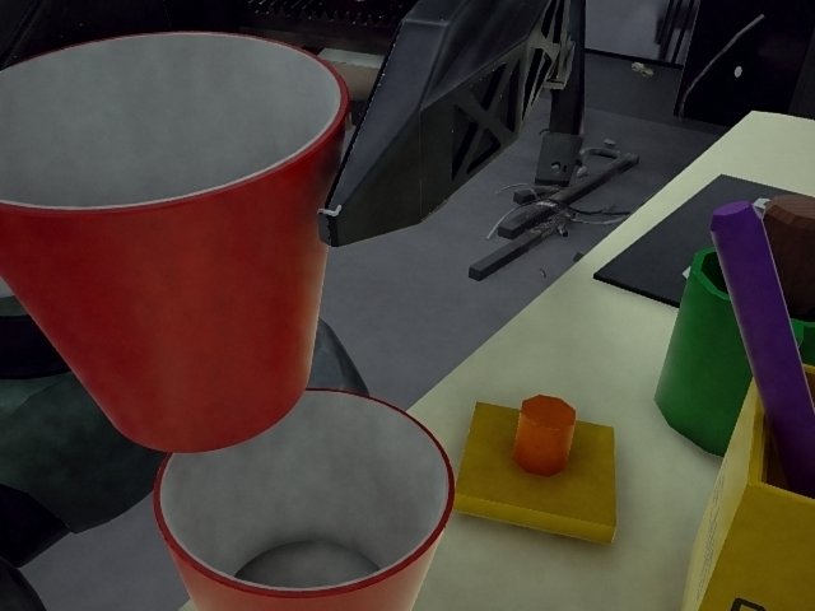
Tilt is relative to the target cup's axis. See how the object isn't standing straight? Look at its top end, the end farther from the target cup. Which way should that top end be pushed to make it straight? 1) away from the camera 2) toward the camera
1
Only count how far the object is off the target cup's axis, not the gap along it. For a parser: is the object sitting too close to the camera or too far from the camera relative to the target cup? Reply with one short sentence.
It is too far from the camera.
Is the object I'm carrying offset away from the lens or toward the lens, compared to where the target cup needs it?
It's offset away from the lens.
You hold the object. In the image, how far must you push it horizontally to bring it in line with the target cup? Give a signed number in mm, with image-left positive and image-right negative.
-17 mm
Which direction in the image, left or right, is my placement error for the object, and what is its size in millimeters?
Left, 17 mm
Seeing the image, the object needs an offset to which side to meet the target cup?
The right
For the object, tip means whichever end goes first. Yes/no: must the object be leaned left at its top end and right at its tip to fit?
no
